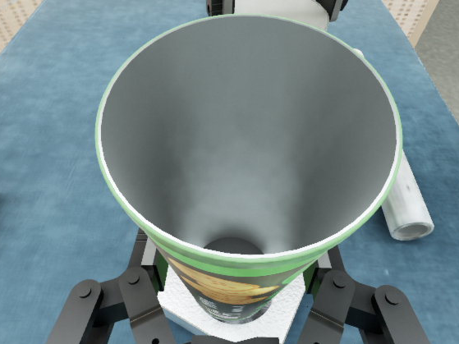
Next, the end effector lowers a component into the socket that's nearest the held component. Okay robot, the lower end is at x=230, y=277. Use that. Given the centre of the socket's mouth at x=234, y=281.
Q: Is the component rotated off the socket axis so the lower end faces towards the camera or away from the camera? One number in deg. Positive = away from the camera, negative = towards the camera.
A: +10.9
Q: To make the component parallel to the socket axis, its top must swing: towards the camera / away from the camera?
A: Away
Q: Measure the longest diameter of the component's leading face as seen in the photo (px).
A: 84
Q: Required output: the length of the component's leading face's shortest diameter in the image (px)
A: 82
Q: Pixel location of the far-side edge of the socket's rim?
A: x=238, y=244
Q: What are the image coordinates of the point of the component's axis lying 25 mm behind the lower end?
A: x=231, y=270
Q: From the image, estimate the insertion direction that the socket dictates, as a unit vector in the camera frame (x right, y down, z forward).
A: [0.01, 0.58, 0.81]
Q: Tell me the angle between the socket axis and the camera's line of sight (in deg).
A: 20.5
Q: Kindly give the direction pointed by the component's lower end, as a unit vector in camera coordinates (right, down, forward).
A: [0.02, 0.42, 0.91]
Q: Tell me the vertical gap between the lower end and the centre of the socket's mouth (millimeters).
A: 9
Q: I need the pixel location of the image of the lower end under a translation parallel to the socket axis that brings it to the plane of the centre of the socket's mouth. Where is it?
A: x=230, y=281
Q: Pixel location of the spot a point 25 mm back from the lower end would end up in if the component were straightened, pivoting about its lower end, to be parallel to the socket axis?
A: x=231, y=264
